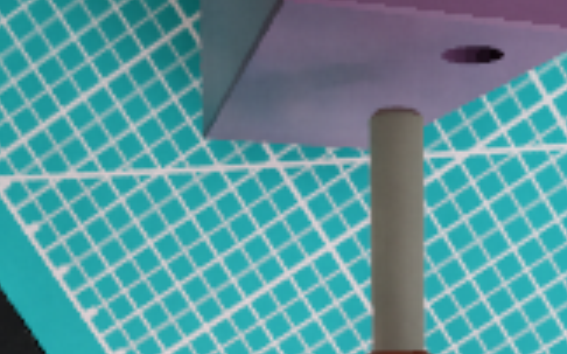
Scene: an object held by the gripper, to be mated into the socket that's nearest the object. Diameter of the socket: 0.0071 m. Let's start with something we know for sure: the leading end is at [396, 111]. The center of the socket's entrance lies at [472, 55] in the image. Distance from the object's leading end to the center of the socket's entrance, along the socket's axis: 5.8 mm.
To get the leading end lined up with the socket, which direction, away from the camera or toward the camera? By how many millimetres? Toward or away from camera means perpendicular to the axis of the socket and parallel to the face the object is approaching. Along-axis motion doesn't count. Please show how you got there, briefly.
Leading end at [396, 111], socket at [472, 55]
Gap along the axis ≈ 5.8 mm
Pushed straight in, it lands at [396, 61]
Its miss has a component of 5.0 px away from the camera
Scale that way ≈ 2.44 px/mm
Offset = 5.0 / 2.44 = 2.0 mm
Answer: 2.0 mm toward
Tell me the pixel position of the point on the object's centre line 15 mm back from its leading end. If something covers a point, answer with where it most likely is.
[397, 239]
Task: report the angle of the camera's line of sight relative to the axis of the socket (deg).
75
